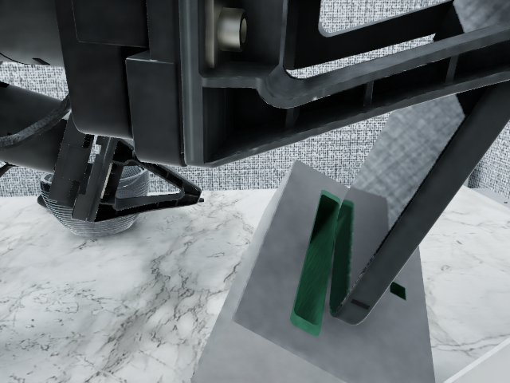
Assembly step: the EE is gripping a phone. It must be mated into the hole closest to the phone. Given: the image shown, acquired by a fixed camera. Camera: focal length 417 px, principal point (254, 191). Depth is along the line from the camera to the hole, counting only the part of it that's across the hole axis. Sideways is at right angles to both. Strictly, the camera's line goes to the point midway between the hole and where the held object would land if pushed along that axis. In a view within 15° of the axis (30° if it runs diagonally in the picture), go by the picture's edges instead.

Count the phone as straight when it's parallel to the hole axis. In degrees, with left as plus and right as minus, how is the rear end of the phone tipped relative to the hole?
+6°

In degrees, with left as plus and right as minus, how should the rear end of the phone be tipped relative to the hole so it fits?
-6°

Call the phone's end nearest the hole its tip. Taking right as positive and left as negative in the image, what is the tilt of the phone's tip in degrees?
6°

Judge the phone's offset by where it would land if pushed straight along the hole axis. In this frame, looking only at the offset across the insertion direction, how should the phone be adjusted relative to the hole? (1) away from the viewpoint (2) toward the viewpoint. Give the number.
1

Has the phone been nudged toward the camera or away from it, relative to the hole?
Toward it

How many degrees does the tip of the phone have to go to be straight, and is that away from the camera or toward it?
2°, away from the camera

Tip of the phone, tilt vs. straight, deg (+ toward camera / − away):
2°

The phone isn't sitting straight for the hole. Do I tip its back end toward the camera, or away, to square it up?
Toward

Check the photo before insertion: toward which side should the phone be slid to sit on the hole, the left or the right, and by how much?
The left, 9.2 mm
